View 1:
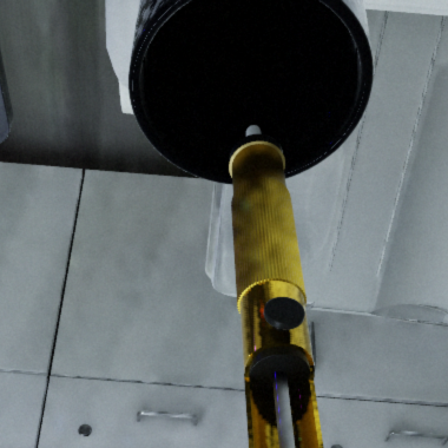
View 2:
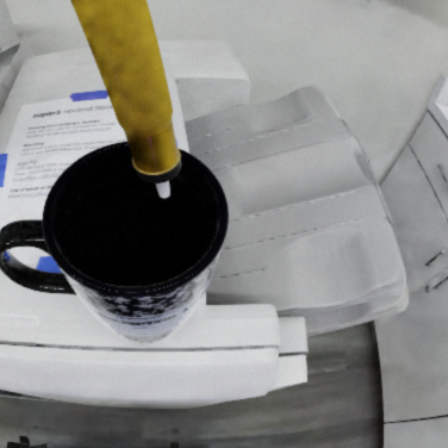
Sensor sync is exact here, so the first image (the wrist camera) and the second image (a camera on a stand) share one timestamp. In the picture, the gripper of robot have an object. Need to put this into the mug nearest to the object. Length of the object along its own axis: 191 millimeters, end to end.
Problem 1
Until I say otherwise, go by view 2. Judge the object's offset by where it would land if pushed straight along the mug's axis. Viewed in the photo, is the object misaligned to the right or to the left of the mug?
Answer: Right

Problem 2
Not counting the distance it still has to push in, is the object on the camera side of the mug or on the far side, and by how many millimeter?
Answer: On the far side, 3.8 mm.

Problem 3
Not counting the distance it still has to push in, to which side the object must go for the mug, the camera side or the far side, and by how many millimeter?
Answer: To the camera side, 3.8 mm.

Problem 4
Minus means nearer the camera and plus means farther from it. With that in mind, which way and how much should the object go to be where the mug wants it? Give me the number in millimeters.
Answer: -3.8 mm

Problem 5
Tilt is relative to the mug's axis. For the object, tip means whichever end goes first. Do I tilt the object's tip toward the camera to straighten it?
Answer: No.

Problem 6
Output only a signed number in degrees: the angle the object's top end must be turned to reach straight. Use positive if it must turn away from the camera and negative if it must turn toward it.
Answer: -2

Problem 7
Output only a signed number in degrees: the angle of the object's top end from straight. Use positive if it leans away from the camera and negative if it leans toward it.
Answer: 2

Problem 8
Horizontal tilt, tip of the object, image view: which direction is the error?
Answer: Right
